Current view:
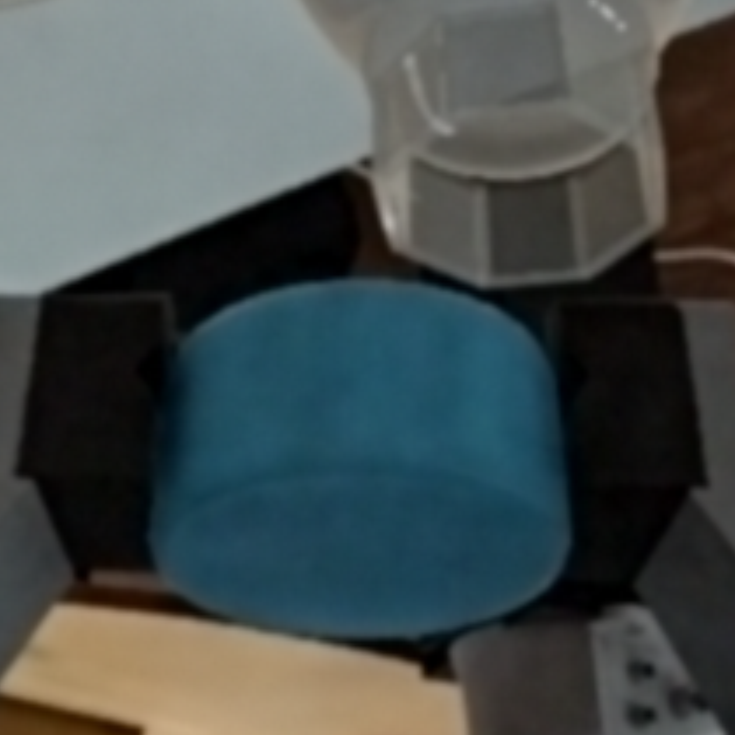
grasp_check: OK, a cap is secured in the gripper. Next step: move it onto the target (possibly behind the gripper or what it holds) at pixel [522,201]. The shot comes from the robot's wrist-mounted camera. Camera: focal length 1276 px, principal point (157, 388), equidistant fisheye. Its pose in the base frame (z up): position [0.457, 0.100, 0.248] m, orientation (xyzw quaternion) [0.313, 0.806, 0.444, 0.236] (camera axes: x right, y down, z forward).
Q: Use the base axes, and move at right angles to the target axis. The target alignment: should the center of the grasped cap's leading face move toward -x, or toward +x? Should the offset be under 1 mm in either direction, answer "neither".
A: -x
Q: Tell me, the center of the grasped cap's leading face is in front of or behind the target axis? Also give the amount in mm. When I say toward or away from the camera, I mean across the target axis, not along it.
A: 3 mm behind
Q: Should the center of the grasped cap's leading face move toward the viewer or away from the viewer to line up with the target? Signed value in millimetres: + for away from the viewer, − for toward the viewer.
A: -3
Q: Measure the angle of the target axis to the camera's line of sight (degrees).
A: 52
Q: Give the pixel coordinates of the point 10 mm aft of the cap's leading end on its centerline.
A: (359, 506)
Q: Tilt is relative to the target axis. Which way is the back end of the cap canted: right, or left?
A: It's canted right.
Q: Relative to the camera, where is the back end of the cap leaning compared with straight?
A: Toward the camera
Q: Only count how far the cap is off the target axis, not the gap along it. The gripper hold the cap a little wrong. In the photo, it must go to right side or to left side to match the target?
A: Right side
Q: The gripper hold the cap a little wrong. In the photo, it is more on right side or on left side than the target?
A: Left side
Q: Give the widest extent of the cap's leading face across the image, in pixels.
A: 393
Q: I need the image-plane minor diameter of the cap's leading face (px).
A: 211
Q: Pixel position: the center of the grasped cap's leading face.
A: (359, 392)
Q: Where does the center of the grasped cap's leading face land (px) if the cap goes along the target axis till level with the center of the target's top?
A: (362, 226)
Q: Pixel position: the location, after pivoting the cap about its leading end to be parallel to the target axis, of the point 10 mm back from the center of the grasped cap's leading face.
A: (355, 508)
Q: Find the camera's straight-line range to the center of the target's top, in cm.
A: 10.7 cm
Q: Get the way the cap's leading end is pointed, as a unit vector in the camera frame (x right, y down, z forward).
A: [0.08, -0.85, 0.53]
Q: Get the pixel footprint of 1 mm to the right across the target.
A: 11.9
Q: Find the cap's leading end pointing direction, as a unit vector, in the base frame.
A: [0.05, 0.01, -1.00]
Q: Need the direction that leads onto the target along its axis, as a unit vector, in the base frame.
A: [0.00, 0.00, -1.00]
